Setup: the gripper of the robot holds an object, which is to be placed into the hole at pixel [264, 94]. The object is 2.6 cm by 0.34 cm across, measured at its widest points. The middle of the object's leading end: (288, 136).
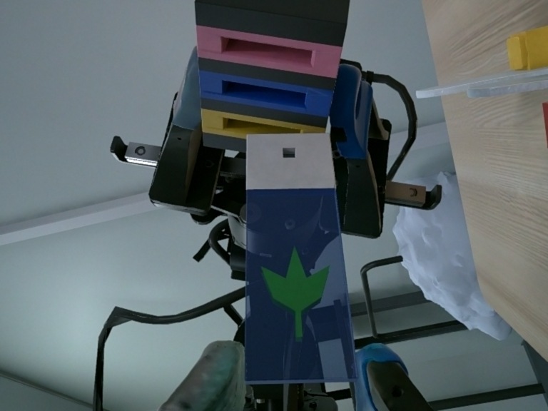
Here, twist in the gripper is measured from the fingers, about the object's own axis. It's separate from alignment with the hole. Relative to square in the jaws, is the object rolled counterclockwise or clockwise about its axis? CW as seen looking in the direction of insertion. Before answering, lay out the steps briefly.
Across its leading end, its midline runs from (246, 137) to (328, 136)
Square in the fingers, that would run from (247, 138) to (329, 135)
So it's rolled about 2° clockwise
Final answer: Clockwise
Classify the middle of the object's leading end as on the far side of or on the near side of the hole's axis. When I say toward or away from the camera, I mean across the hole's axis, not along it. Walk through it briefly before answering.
Leading end at (288, 136), hole at (264, 94)
Gap along the axis ≈ 13.7 mm
Pushed straight in, it lands at (293, 108)
Its miss has a component of 7.2 px to the far side
Scale that way ≈ 2.37 px/mm
Offset = 7.2 / 2.37 = 3.0 mm
Final answer: Far side
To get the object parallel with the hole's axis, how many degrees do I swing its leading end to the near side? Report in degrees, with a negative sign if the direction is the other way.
-2
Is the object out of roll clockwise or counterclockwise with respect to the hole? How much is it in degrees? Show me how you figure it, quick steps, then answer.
Across its leading end, its midline runs from (246, 137) to (328, 136)
Matched to the hole, that would run from (246, 135) to (328, 137)
So it's rolled about 4° counterclockwise
Final answer: Counterclockwise, 4 degrees
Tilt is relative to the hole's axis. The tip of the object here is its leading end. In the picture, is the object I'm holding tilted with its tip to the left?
Yes
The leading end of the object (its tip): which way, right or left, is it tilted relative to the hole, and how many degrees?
Left, 11°
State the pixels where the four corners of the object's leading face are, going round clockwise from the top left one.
(246, 133), (329, 132), (328, 139), (247, 140)
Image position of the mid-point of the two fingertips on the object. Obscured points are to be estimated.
(301, 326)
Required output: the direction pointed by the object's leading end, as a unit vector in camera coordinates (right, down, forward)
[-0.02, -0.82, 0.58]
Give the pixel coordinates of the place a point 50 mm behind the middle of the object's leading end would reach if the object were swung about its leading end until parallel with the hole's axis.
(259, 270)
